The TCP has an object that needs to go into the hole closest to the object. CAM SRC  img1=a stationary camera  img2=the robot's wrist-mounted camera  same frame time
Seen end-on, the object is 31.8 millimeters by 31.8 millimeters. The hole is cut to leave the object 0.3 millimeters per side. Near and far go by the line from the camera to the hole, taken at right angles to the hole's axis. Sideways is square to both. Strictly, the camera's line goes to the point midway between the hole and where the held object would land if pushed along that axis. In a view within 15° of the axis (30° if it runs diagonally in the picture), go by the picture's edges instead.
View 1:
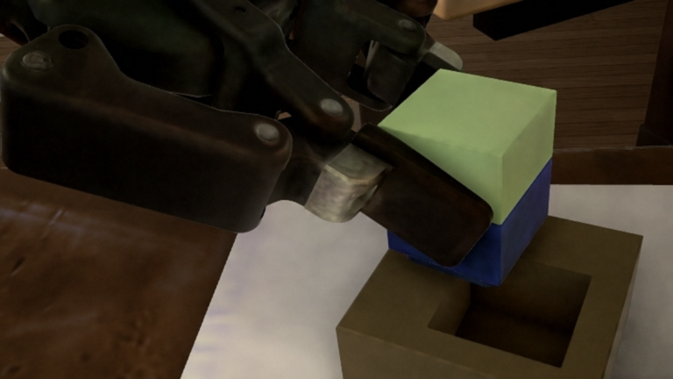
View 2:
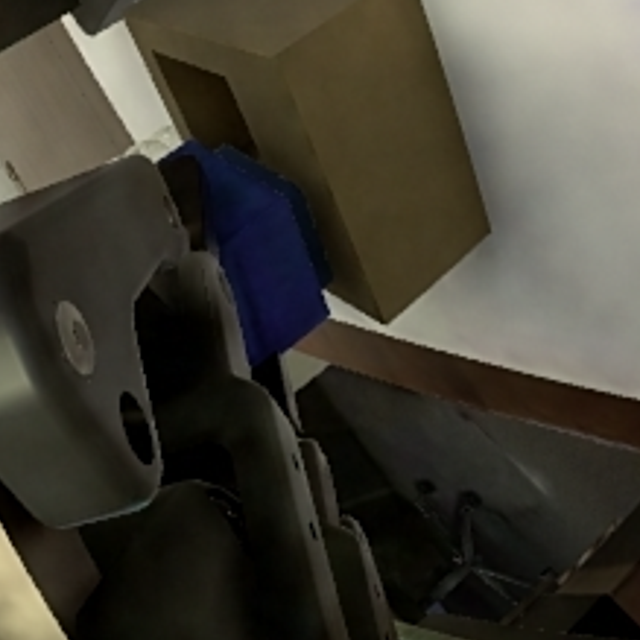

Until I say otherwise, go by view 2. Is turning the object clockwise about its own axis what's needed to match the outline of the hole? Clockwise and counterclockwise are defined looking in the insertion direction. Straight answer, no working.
no
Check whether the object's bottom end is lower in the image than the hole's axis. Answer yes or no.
yes
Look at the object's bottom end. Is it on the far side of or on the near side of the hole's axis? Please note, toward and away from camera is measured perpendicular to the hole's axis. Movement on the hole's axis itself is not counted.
near side
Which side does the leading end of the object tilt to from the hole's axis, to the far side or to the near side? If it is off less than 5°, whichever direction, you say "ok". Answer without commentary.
ok
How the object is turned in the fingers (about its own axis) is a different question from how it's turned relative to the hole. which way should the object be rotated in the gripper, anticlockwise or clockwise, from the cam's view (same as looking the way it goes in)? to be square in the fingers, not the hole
anticlockwise
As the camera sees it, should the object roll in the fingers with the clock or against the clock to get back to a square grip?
against the clock
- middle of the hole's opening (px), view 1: (511, 301)
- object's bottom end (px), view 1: (468, 245)
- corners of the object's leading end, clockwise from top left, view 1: (447, 205), (534, 231), (493, 291), (402, 259)
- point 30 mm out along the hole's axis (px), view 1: (516, 206)
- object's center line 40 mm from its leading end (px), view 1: (467, 118)
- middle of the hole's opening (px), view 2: (215, 129)
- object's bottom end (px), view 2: (278, 212)
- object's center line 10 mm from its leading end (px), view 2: (239, 242)
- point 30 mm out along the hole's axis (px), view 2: (94, 209)
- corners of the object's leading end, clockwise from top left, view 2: (220, 139), (302, 187), (338, 286), (259, 233)
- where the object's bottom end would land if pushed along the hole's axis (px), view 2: (284, 208)
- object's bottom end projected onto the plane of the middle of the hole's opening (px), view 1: (468, 249)
